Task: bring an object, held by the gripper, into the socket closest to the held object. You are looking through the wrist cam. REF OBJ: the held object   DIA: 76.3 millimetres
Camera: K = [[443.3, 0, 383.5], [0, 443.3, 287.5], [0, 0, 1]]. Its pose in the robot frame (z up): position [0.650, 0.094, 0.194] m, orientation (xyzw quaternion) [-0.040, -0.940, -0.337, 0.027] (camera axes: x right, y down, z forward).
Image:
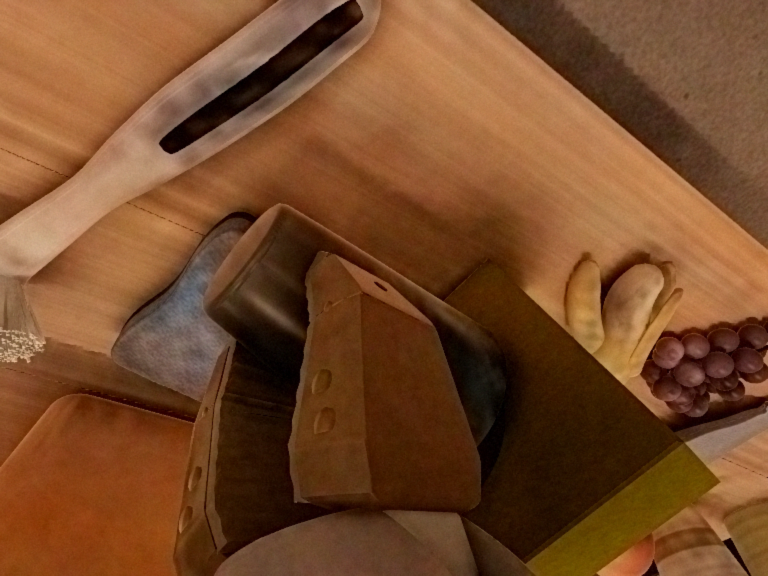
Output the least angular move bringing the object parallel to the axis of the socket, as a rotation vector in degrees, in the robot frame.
[-3, -3, -2]
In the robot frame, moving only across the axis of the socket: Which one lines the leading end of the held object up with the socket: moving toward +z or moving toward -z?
+z
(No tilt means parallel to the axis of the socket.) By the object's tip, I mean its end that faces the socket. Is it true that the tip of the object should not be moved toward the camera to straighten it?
Yes
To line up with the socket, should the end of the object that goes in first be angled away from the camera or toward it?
away
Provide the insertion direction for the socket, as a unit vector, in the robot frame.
[-0.63, 0.77, 0.00]
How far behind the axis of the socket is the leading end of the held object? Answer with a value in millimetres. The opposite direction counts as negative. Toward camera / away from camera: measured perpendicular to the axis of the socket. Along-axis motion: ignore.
-0.3
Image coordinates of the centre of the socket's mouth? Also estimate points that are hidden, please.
(432, 428)
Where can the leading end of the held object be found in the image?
(437, 394)
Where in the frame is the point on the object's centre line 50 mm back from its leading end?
(357, 338)
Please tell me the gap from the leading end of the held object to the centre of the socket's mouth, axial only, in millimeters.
8.2 mm
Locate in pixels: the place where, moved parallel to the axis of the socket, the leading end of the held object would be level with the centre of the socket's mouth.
(448, 401)
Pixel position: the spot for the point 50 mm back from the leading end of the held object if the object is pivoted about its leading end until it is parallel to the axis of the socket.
(360, 342)
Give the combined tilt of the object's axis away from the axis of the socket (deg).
5 degrees
